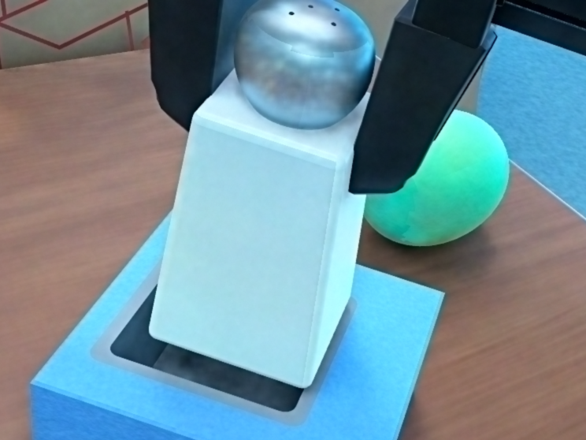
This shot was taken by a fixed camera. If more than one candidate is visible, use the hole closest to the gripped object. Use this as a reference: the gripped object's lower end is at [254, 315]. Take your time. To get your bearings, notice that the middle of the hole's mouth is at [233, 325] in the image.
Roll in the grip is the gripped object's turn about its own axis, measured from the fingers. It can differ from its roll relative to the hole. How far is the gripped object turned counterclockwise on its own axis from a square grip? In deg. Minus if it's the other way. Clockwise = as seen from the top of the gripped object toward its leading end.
+1
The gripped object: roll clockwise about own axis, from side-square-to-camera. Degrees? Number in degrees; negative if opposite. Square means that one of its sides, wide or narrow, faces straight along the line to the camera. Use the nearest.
+13
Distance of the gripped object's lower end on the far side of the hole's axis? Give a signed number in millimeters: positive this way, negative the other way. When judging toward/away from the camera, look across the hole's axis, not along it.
+3
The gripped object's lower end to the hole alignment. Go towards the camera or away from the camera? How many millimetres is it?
3 mm towards
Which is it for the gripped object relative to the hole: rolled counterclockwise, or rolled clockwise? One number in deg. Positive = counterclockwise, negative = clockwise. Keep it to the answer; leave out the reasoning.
+1
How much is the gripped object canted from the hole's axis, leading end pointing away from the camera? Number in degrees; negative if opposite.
+1
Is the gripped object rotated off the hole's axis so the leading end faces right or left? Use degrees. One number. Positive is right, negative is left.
-1
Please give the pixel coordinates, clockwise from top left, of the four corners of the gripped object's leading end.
[207, 247], [351, 295], [307, 393], [144, 338]
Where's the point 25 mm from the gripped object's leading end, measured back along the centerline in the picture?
[269, 228]
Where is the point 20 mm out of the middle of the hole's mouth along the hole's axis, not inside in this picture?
[242, 255]
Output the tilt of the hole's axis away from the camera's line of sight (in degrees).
47
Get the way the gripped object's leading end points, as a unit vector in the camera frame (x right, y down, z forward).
[-0.22, 0.73, 0.64]
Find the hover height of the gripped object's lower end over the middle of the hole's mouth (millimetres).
1
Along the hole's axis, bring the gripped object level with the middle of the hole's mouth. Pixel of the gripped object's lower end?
[253, 319]
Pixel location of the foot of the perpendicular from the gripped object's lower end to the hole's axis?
[233, 321]
